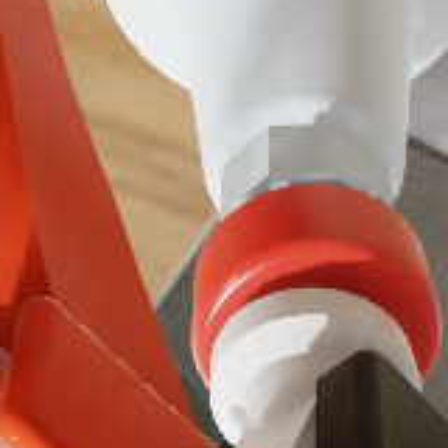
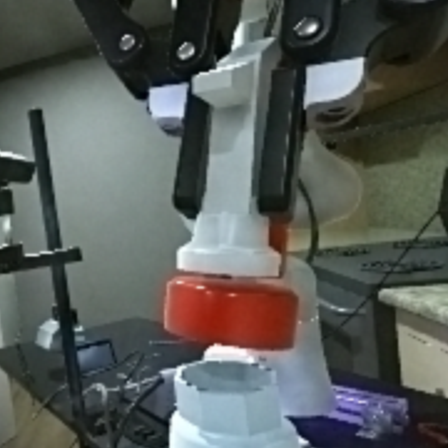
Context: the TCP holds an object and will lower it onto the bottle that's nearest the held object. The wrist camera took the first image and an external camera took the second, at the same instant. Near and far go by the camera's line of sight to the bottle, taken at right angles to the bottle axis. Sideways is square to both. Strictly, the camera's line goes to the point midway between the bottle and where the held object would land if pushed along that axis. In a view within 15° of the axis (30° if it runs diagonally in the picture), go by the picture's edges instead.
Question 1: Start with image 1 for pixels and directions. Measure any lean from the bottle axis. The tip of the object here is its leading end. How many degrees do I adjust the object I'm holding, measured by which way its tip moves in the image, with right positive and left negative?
2°

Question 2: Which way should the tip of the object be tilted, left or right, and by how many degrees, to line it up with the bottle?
Right, 2 degrees

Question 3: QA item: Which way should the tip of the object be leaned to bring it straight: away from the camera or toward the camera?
The tip should be leaned 11° toward the camera.

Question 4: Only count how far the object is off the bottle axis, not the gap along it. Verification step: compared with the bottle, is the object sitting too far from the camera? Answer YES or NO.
NO

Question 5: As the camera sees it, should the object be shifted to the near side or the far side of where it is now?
the far side

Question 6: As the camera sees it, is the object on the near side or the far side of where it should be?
the near side
